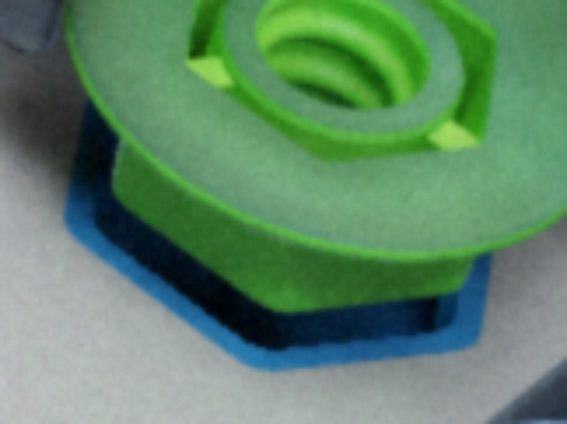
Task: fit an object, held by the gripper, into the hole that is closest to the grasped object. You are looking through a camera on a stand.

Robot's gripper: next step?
It's lined up and straight, so guide it straight in.
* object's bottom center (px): [296, 178]
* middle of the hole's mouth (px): [284, 206]
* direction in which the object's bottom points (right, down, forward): [-0.21, 0.73, 0.65]
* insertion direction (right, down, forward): [-0.23, 0.73, 0.65]
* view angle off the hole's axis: 49°
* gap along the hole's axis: 2.9 mm
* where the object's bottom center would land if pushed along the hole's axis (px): [285, 209]
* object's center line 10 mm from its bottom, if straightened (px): [338, 69]
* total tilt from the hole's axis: 1°
